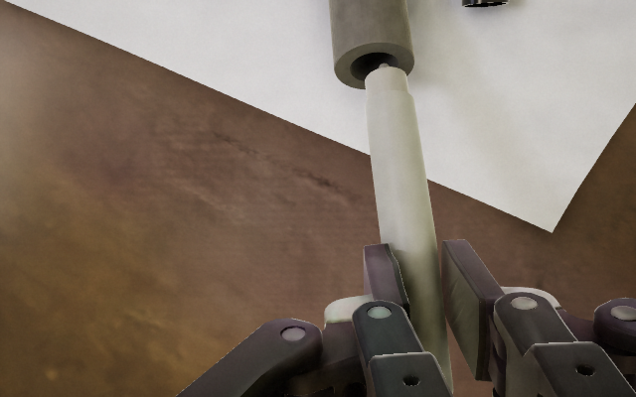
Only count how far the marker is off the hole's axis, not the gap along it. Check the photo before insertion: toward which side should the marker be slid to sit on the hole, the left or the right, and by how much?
The left, 3.1 mm
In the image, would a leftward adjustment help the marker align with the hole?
Yes
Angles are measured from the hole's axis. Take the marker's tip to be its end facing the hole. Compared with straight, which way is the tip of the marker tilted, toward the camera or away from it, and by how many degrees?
Away from the camera, 2°
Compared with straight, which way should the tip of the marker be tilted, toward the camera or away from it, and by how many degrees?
Toward the camera, 2°
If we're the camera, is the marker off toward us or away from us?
toward us
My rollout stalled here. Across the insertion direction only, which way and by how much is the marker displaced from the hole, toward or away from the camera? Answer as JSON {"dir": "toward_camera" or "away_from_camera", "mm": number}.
{"dir": "toward_camera", "mm": 3.2}
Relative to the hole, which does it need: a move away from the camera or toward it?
away
